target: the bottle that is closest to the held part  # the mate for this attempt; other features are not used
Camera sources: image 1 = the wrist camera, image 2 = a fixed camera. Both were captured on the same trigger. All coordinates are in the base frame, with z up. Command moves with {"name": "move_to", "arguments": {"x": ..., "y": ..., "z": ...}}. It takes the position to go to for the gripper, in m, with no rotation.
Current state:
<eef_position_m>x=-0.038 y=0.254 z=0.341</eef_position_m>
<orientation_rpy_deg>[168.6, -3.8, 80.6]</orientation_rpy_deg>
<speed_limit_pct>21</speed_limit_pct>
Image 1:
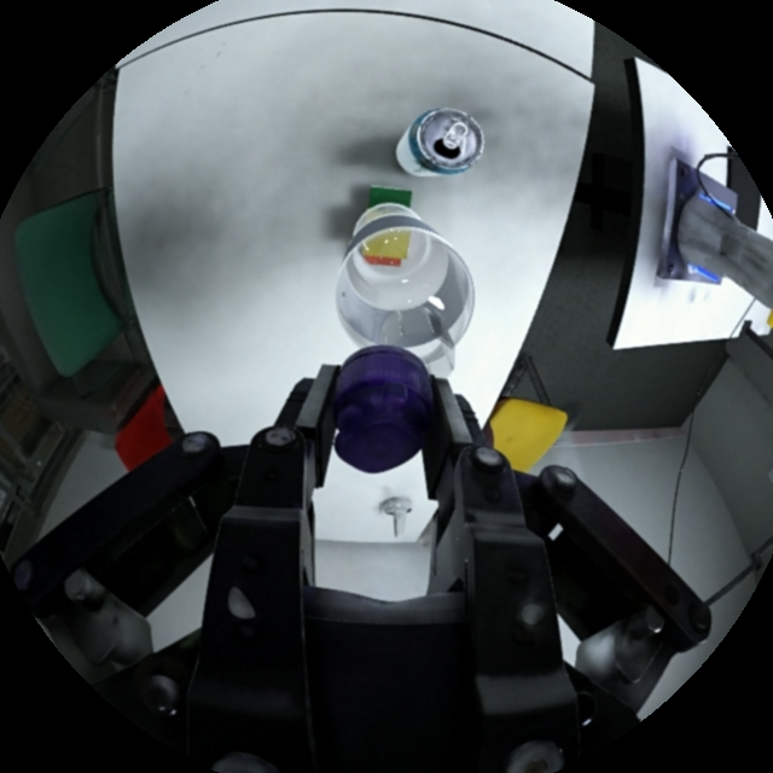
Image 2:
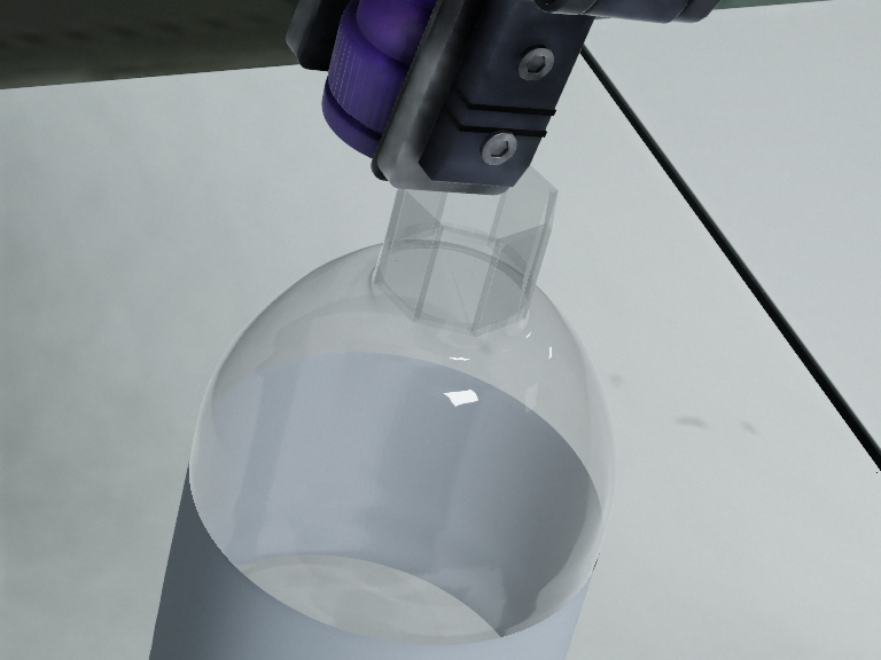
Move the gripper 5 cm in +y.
{"name": "move_to", "arguments": {"x": -0.038, "y": 0.304, "z": 0.341}}

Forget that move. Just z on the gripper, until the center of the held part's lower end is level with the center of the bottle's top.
{"name": "move_to", "arguments": {"x": -0.038, "y": 0.254, "z": 0.336}}

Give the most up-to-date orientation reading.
[168.6, -3.8, 80.6]
